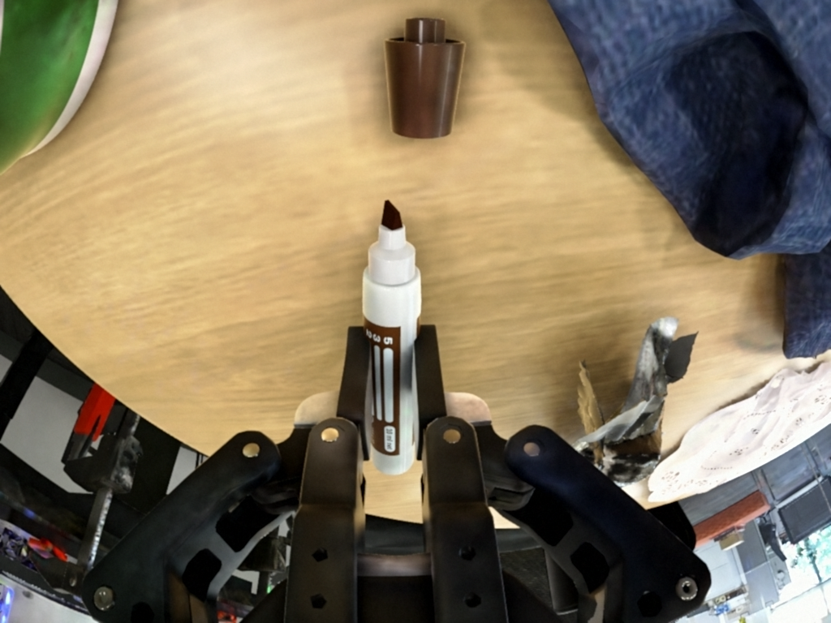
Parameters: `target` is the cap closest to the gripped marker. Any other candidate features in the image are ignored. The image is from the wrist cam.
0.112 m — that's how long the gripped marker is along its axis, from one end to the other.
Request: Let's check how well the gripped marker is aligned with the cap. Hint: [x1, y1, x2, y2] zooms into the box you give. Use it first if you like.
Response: [260, 90, 490, 320]
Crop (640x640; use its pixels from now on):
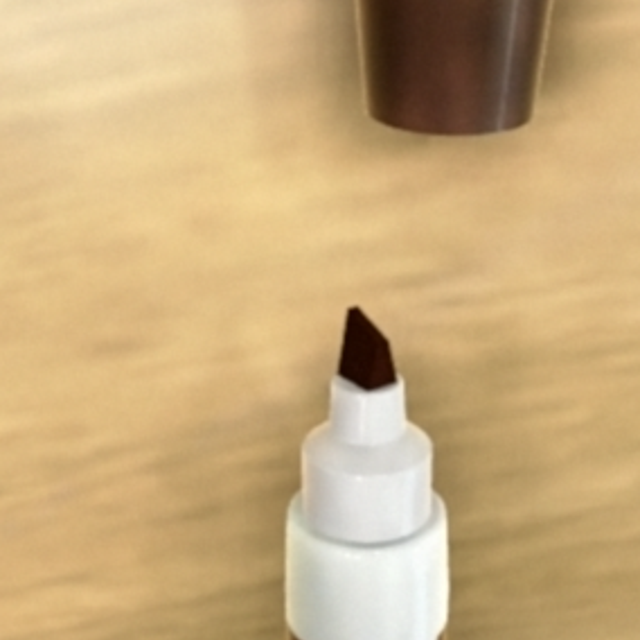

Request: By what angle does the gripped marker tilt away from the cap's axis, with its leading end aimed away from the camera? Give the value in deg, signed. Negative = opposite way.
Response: +5.6

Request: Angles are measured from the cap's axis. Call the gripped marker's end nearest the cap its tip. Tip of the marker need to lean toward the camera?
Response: Yes

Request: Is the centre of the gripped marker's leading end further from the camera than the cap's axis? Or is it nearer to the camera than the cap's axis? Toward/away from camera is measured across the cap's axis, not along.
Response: Nearer

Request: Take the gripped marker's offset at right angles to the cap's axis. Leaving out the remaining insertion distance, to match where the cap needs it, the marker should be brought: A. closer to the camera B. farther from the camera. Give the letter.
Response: B
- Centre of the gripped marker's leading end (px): (364, 312)
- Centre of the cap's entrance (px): (449, 110)
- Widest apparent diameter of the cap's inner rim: 155 px
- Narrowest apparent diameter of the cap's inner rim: 44 px
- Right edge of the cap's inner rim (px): (527, 113)
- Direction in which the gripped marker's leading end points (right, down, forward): [0.04, -0.80, -0.60]
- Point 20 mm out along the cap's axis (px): (442, 303)
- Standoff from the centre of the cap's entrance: 17 mm
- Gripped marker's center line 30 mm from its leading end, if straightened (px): (367, 566)
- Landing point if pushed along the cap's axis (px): (364, 140)
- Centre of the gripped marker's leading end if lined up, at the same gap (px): (443, 272)
